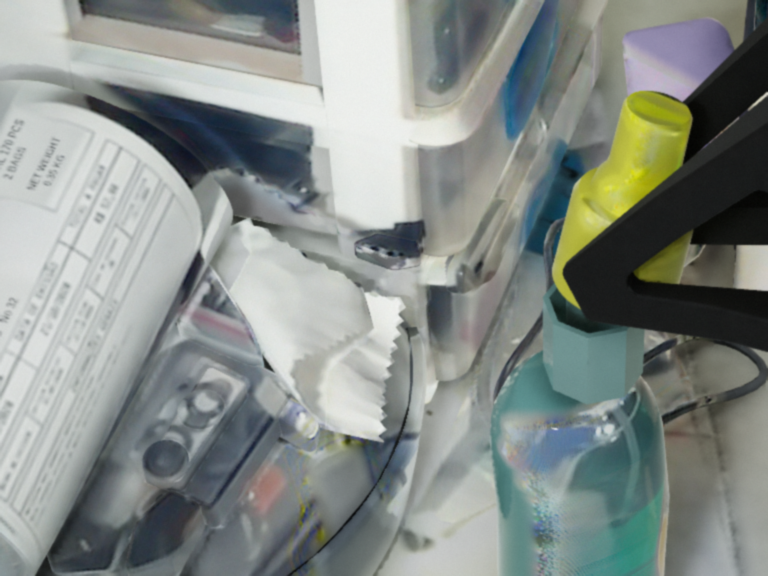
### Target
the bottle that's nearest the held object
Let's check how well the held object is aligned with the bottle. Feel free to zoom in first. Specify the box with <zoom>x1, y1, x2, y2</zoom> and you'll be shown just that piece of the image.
<zoom>398, 50, 768, 420</zoom>
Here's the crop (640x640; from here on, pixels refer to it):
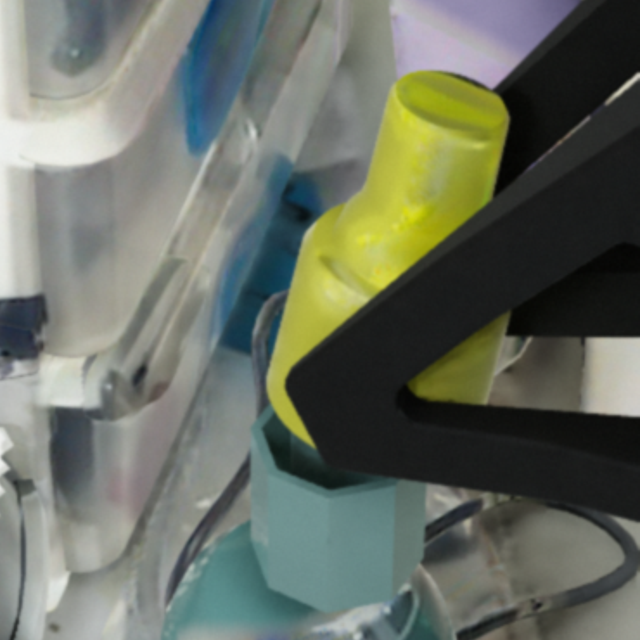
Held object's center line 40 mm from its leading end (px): (437, 159)
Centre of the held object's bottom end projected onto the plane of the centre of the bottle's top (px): (371, 426)
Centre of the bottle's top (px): (338, 435)
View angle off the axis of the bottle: 45°
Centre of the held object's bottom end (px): (371, 408)
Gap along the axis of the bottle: 3.4 mm
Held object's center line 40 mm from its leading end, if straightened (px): (377, 181)
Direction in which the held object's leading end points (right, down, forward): [-0.15, 0.79, 0.59]
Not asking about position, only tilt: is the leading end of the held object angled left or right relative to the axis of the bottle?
Left
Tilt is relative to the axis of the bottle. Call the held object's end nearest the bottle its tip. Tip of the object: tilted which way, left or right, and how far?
11° to the left
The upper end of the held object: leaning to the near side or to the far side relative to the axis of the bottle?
Far side
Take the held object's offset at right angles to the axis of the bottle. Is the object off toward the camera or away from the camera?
away from the camera
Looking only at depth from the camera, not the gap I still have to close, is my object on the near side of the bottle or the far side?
It's on the far side.
